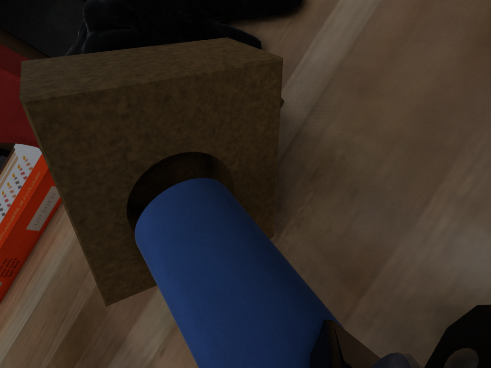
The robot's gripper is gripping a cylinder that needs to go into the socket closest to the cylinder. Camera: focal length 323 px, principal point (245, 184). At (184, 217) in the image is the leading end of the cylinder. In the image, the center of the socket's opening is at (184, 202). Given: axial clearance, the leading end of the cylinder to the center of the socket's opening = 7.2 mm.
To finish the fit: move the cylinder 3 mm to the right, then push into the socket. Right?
Not yet. Tilt the cylinder's back end 12 degrees toward the viewer, pivoting on its leading end. Then make that move, and slide it straight in.
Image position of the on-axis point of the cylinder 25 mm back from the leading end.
(218, 267)
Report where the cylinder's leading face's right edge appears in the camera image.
(226, 189)
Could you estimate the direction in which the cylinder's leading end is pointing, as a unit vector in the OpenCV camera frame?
[-0.55, -0.61, 0.57]
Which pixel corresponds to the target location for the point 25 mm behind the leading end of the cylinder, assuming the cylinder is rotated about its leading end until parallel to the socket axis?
(212, 261)
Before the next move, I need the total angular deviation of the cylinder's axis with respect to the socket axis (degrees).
12
